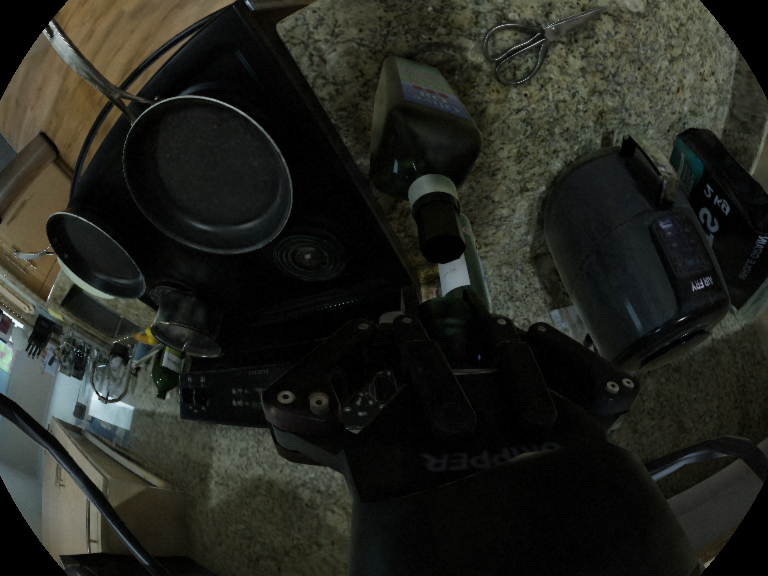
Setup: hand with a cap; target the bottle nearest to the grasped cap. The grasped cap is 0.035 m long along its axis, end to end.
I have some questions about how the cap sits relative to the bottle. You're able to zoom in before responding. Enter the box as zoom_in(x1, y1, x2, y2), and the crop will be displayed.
zoom_in(320, 180, 550, 410)
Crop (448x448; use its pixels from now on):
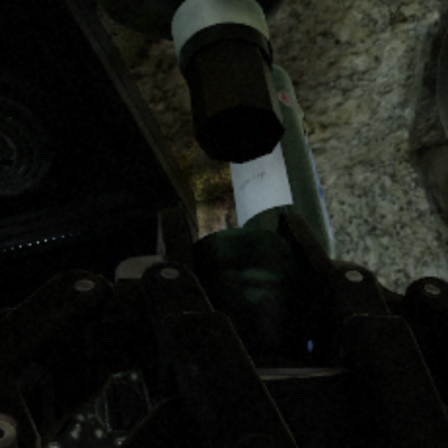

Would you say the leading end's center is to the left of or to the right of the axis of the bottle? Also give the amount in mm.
Left, 6.0 mm

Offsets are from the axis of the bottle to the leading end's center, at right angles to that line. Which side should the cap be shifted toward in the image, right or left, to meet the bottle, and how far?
Right, 6.0 mm

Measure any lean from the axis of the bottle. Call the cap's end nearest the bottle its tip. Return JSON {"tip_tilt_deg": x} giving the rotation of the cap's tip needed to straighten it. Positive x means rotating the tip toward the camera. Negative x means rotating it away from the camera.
{"tip_tilt_deg": 7}

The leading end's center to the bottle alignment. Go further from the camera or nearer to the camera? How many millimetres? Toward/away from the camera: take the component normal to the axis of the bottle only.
Nearer, 16.6 mm

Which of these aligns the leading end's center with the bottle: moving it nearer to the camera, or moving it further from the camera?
Nearer
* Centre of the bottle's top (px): [240, 135]
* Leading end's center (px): [237, 262]
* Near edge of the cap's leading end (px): [232, 227]
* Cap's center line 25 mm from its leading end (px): [246, 343]
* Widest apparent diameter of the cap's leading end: 112 px
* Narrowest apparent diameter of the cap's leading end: 64 px
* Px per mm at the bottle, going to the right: 3.6
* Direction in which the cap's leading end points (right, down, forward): [0.02, -0.76, 0.65]
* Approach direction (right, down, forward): [-0.01, -0.83, 0.56]
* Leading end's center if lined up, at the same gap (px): [256, 227]
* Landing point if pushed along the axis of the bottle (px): [226, 174]
